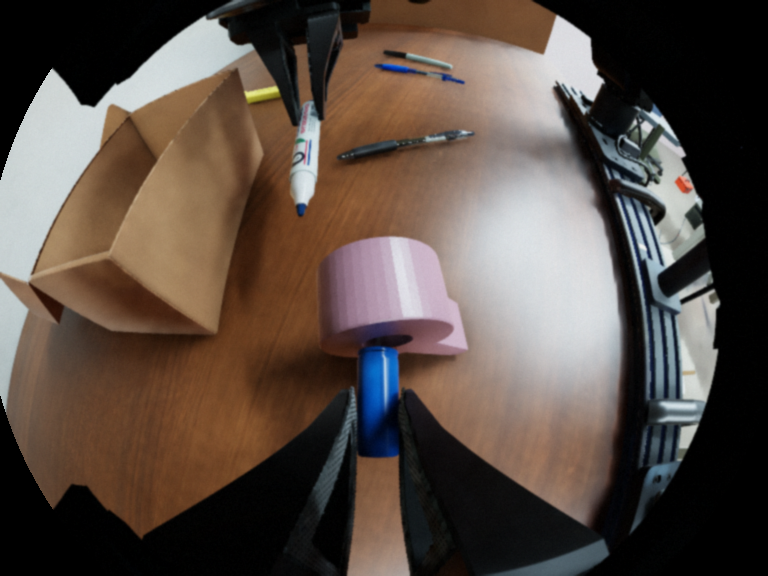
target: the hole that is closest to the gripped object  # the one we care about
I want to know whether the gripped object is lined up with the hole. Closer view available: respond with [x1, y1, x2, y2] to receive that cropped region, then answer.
[240, 280, 460, 500]
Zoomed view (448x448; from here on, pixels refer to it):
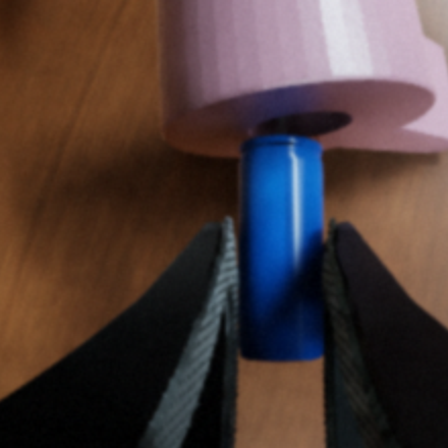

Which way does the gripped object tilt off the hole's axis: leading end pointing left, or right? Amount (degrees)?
7° right
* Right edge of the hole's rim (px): [353, 119]

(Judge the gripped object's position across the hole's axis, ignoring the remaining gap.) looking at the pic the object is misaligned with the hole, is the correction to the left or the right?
to the right
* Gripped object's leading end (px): [280, 147]
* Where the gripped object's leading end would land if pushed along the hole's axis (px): [277, 126]
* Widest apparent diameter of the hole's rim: 106 px
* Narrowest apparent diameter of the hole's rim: 26 px
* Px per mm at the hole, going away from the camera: 1.3
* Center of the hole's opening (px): [300, 127]
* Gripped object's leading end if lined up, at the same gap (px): [303, 147]
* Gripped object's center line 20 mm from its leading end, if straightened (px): [295, 256]
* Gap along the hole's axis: 4.0 mm

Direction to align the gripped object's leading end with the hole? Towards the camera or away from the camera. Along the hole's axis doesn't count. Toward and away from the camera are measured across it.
Away

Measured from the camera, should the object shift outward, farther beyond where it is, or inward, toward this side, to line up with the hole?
Outward

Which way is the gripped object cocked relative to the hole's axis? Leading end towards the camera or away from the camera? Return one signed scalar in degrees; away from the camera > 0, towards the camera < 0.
5
